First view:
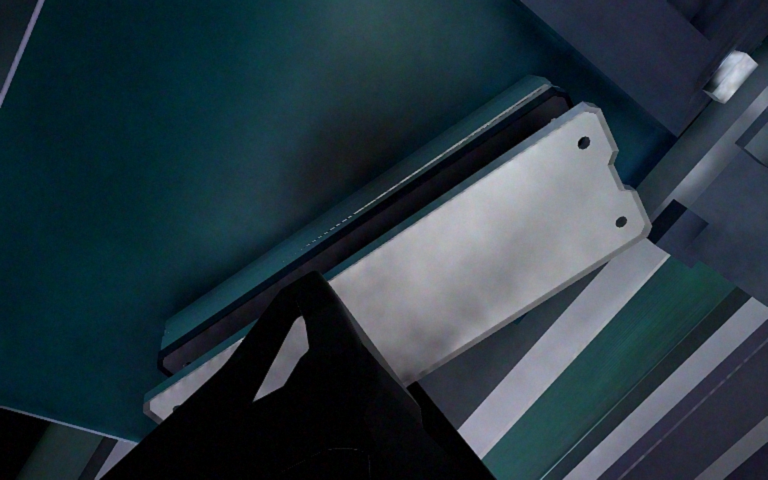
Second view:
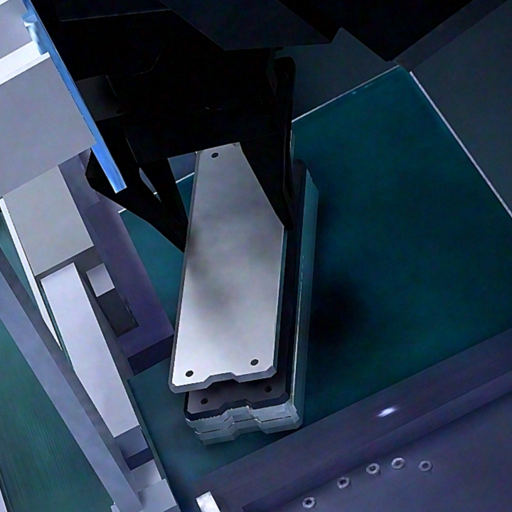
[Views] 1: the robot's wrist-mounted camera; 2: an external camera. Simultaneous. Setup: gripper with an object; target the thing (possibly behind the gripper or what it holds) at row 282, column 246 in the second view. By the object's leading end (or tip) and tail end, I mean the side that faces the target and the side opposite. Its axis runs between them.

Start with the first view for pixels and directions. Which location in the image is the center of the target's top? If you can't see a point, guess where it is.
(387, 283)
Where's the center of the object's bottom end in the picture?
(396, 311)
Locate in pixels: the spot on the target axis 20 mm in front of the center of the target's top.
(398, 316)
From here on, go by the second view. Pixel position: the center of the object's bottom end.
(235, 257)
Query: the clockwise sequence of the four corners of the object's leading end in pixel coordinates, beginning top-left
(200, 152), (295, 132), (276, 376), (170, 394)
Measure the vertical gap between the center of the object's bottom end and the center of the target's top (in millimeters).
17.9 mm
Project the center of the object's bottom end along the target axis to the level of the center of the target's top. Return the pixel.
(248, 282)
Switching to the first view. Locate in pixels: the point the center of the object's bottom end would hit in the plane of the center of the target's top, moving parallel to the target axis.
(386, 281)
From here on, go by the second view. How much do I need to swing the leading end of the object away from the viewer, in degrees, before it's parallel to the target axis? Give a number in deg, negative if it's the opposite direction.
-1
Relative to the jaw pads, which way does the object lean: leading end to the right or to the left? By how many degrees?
Left, 1°
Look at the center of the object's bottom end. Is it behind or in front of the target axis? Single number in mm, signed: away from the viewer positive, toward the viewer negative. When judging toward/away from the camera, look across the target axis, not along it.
-0.5
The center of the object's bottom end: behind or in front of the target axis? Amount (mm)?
In front, 0.5 mm
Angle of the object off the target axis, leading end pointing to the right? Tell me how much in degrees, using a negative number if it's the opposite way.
-1
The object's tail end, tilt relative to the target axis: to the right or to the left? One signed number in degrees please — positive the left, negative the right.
-1
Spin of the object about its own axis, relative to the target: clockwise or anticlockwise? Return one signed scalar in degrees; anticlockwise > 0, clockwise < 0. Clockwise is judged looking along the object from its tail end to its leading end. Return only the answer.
0
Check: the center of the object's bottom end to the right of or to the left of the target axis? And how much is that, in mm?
Right, 0.6 mm
